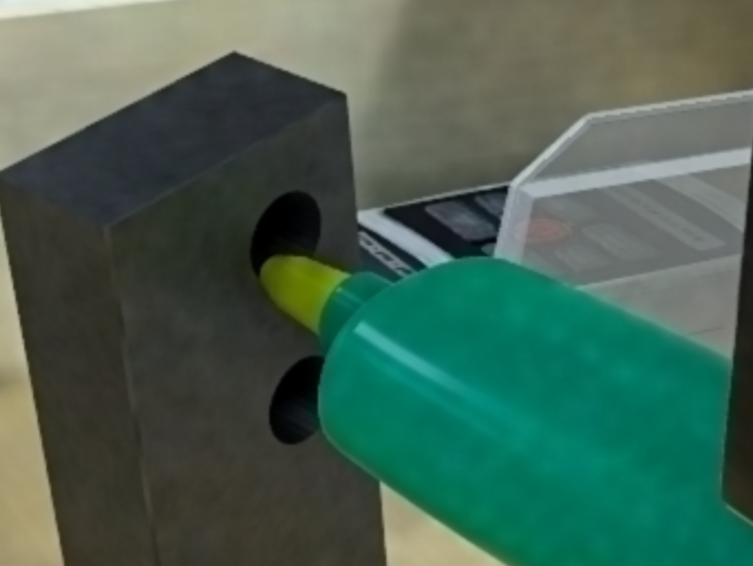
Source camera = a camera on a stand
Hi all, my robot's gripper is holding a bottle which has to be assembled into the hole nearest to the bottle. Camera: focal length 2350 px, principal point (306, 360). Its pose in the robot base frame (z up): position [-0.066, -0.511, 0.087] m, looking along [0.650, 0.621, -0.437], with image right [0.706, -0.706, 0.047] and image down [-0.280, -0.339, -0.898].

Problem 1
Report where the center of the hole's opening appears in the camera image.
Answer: (286, 238)
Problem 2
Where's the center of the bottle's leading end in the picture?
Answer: (271, 270)
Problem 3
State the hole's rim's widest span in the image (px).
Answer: 100 px
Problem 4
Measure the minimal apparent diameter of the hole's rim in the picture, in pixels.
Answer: 64 px
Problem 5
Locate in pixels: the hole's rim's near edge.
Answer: (256, 224)
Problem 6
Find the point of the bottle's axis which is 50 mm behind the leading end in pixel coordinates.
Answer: (518, 404)
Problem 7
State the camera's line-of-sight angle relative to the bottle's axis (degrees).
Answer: 50.2°
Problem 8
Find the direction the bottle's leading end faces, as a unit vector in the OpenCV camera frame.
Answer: [-0.69, -0.39, 0.62]
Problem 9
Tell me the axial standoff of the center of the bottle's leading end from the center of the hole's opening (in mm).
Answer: 2.0 mm
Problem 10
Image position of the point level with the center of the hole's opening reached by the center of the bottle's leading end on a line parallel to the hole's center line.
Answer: (262, 266)
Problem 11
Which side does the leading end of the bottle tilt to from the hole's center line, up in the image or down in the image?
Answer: Up
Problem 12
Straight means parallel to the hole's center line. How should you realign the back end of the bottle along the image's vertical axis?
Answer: Tilt it up
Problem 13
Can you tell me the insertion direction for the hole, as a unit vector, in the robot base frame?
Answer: [0.00, 1.00, 0.00]
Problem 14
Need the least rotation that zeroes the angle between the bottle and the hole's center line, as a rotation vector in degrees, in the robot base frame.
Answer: [-3, 0, 1]
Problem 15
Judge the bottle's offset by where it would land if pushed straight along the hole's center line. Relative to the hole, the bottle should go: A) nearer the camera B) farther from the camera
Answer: B
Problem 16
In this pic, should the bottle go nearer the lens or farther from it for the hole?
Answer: Farther
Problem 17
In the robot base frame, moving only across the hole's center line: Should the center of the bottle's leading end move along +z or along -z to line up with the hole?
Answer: +z
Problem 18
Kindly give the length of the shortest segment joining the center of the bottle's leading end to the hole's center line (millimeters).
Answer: 5.9 mm
